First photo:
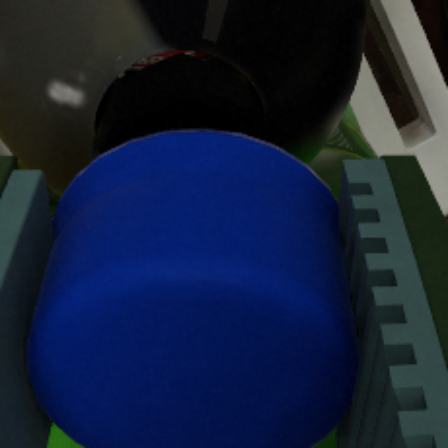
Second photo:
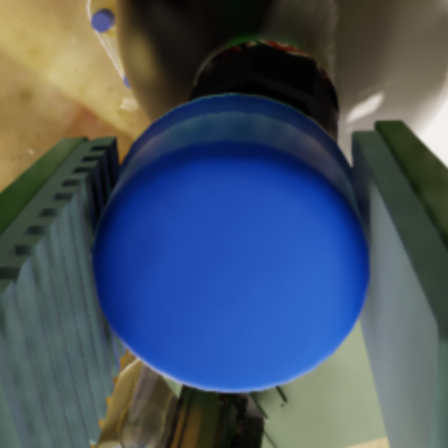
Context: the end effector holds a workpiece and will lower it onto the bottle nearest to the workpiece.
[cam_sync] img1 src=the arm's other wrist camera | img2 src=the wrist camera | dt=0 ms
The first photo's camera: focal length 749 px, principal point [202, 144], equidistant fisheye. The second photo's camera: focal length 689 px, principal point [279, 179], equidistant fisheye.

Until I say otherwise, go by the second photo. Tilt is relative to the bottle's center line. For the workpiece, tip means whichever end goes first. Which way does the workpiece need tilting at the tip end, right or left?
Right
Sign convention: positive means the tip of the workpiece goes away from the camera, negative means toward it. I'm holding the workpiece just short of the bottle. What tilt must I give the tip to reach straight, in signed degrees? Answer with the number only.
-9.9
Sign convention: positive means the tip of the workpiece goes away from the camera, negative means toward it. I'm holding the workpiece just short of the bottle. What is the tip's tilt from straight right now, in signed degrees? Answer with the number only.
9.9
